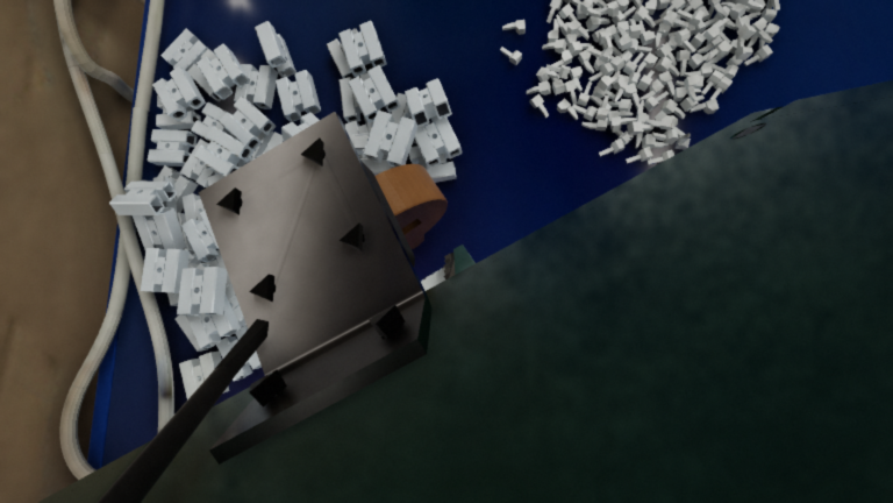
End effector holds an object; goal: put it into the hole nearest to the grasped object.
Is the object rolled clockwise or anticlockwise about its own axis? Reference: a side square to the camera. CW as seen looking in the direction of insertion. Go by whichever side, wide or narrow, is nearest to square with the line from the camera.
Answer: anticlockwise

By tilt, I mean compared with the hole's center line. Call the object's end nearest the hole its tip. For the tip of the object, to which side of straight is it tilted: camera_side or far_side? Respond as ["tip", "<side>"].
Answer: ["tip", "far_side"]

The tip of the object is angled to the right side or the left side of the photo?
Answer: It is angled to the right side.

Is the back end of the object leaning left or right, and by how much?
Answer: Left, 5°

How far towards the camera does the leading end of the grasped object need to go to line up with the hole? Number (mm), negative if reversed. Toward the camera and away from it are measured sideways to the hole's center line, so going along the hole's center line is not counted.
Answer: -5.2

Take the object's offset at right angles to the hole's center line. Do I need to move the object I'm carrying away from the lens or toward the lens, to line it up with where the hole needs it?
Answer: I need to move it away from the lens.

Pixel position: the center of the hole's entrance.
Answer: (398, 235)

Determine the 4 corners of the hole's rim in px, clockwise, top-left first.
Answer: (373, 248), (417, 218), (422, 222), (379, 251)

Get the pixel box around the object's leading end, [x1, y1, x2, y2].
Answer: [406, 261, 456, 291]

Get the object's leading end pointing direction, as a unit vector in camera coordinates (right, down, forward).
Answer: [-0.45, -0.84, 0.31]

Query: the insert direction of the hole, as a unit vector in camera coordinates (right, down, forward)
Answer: [-0.54, -0.82, 0.19]

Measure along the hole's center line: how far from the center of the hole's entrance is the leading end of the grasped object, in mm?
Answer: 22.6 mm

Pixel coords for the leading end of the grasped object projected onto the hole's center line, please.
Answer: (428, 281)

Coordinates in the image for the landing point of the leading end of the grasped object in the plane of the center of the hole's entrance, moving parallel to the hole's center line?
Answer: (401, 229)

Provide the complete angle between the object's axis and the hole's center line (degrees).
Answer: 9°

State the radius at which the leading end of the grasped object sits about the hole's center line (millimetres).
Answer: 5.7 mm
